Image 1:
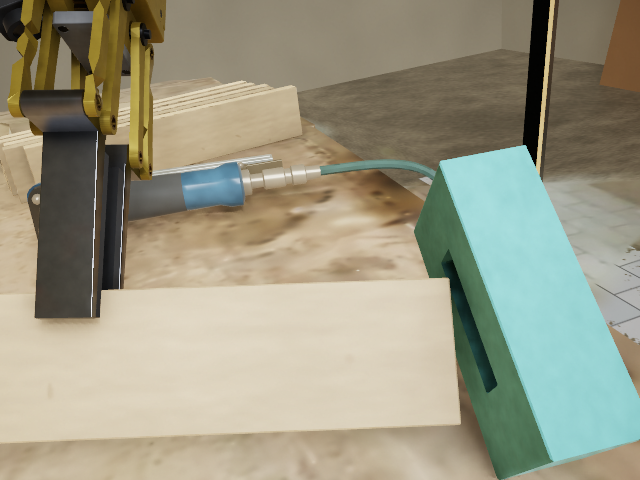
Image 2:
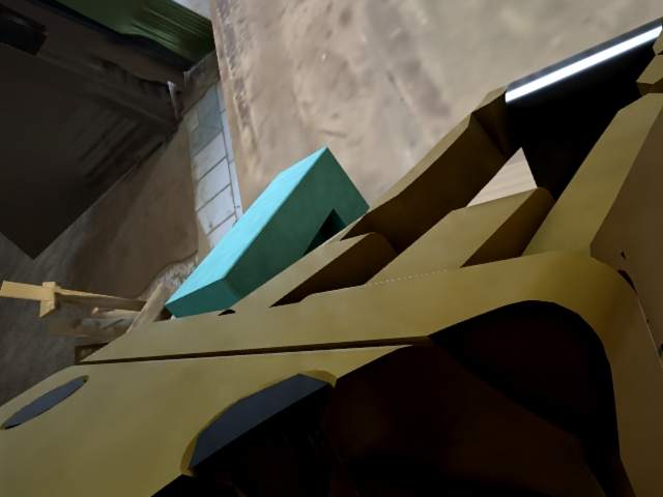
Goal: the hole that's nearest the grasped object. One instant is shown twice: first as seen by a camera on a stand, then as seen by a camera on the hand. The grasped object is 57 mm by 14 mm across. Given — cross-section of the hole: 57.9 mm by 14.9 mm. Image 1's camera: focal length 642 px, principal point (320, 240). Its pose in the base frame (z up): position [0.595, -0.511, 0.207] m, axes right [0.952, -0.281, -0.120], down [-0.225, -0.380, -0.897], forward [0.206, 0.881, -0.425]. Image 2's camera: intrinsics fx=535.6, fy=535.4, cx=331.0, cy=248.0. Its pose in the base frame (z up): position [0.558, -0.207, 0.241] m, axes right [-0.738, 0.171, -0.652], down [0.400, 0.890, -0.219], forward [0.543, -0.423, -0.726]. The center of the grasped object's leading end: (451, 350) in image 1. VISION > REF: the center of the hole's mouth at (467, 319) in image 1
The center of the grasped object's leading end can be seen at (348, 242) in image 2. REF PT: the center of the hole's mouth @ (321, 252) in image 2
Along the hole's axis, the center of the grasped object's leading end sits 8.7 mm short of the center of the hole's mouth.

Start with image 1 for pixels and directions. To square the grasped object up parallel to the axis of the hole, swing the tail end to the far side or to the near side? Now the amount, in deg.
5° to the near side
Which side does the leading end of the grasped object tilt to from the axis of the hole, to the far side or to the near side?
near side
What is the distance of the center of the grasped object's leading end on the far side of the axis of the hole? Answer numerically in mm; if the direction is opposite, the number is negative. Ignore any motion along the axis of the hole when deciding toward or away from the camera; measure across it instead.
2.8
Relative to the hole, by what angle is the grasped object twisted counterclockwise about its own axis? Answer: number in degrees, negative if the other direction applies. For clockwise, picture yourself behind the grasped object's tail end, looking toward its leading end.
-13
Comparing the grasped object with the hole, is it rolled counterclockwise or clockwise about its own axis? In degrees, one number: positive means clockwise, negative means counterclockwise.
13
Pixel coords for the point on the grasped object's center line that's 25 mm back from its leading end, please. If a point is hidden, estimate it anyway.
(389, 352)
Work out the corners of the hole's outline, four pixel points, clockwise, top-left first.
(448, 248), (497, 385), (487, 394), (441, 262)
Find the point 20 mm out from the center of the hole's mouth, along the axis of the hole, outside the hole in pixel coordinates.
(420, 330)
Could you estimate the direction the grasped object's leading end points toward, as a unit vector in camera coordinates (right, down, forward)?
[1.00, -0.03, 0.02]
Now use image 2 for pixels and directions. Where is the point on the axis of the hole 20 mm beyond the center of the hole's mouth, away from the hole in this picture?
(355, 237)
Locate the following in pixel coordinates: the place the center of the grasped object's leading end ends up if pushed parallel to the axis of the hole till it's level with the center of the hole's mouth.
(334, 248)
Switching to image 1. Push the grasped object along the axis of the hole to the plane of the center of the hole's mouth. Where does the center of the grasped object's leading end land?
(472, 345)
